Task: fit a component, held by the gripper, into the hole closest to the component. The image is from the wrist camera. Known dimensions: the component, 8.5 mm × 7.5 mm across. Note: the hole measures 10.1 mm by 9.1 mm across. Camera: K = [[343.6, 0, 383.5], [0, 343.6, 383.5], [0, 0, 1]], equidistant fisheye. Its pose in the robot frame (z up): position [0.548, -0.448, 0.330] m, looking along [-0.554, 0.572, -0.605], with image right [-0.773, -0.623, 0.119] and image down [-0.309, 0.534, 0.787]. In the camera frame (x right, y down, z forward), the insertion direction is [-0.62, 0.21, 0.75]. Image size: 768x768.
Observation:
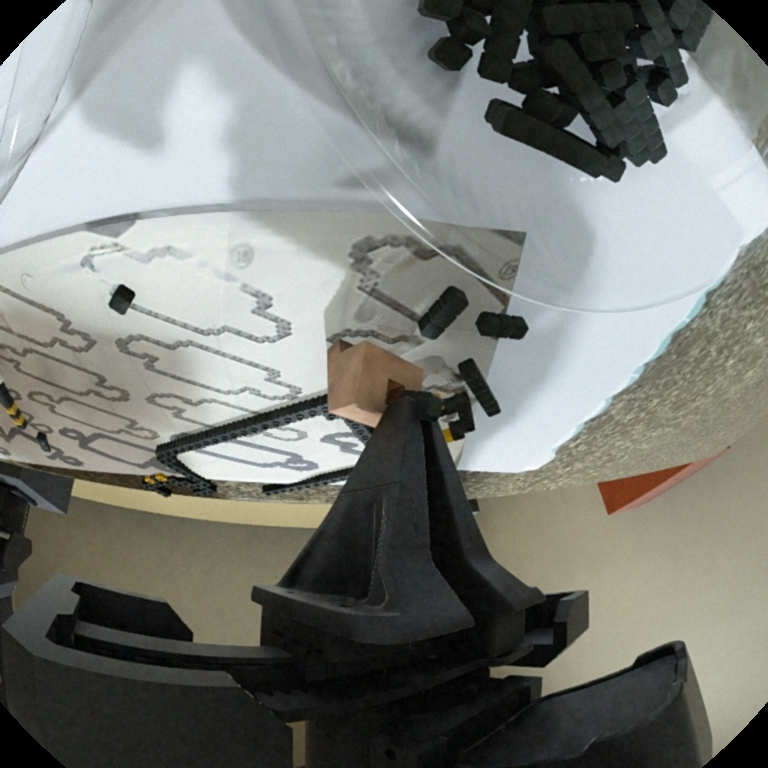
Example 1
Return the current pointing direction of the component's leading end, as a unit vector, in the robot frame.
[0.05, 0.81, -0.58]

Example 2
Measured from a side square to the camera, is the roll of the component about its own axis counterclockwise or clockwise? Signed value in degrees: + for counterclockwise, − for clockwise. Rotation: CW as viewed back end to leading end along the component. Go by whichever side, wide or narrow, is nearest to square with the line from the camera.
-14.7

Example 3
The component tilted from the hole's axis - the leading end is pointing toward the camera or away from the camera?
Away

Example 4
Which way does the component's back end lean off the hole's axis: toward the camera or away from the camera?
Toward

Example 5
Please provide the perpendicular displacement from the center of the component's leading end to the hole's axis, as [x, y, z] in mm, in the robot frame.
[2.7, -1.1, -2.9]

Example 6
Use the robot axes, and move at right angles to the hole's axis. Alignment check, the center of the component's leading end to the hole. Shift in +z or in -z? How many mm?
-z, 2.9 mm

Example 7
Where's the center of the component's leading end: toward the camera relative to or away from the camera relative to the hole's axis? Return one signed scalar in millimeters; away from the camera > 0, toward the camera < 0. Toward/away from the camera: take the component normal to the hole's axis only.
0.9

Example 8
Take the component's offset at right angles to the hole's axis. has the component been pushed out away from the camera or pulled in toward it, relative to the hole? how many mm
pushed out away from the camera, 0.9 mm

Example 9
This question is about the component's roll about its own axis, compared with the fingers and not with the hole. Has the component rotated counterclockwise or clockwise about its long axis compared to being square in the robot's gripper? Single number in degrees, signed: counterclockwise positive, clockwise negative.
-1.0

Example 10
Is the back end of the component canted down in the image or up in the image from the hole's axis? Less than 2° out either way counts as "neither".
Down

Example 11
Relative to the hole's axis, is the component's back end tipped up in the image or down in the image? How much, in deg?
Down, 14.1°
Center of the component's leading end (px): (404, 403)
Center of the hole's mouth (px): (396, 394)
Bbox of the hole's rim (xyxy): [384, 378, 405, 410]
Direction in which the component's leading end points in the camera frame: [-0.61, -0.04, 0.79]
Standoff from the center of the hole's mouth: 2.3 mm
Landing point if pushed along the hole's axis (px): (400, 405)
